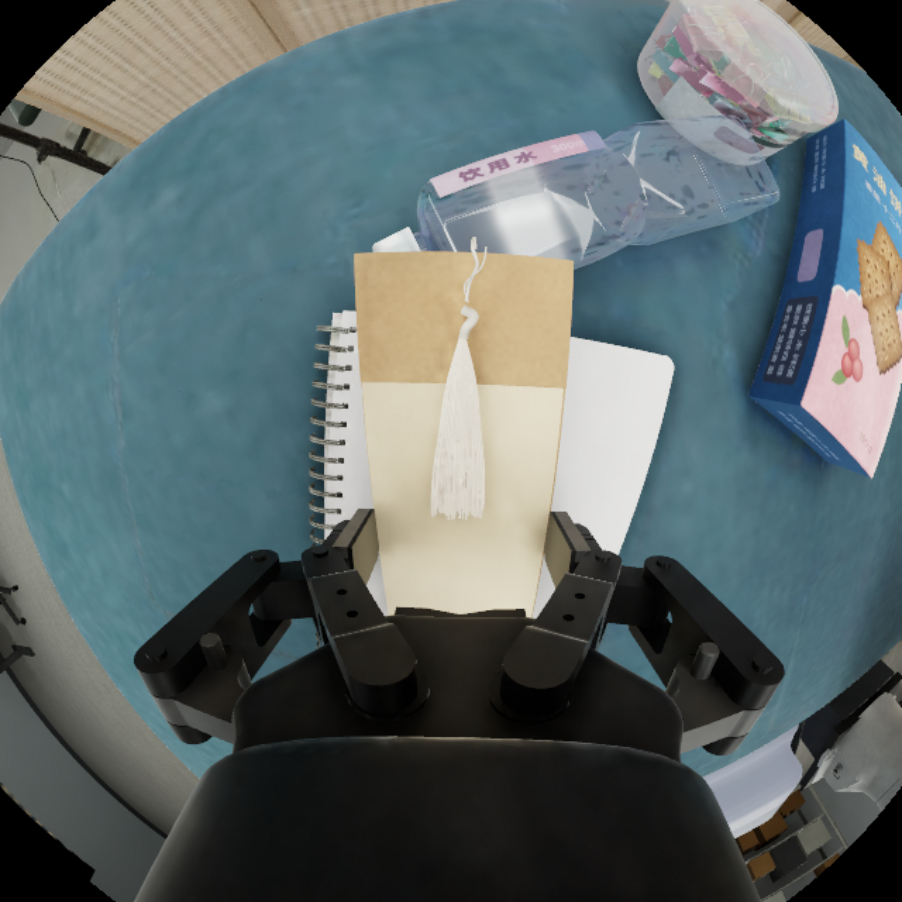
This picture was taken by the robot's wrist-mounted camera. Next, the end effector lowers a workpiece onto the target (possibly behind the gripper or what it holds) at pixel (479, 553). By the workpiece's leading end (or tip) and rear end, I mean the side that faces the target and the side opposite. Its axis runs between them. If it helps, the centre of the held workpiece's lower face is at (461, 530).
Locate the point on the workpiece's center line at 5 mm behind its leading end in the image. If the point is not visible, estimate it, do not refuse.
(461, 537)
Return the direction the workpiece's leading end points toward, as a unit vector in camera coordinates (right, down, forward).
[0.04, -0.41, 0.91]
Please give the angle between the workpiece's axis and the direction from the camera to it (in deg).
36
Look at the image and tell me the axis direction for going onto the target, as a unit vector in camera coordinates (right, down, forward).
[0.04, -0.22, 0.97]
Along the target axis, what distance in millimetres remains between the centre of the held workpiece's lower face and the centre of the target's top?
24 mm
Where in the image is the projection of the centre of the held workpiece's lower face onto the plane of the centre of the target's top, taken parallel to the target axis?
(462, 508)
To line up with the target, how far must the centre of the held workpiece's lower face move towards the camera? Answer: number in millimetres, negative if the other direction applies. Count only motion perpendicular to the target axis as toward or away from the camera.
-24
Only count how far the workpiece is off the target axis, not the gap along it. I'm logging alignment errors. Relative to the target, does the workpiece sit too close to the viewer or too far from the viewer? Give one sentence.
It sits too close to the viewer.
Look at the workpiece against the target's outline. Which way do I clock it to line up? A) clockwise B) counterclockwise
A
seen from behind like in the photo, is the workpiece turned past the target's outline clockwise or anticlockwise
anticlockwise
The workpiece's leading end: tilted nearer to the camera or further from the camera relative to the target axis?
Nearer
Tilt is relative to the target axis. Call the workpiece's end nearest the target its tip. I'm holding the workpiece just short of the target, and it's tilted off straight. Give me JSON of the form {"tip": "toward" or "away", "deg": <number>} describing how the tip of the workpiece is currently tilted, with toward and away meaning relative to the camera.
{"tip": "toward", "deg": 11}
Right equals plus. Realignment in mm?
8 mm
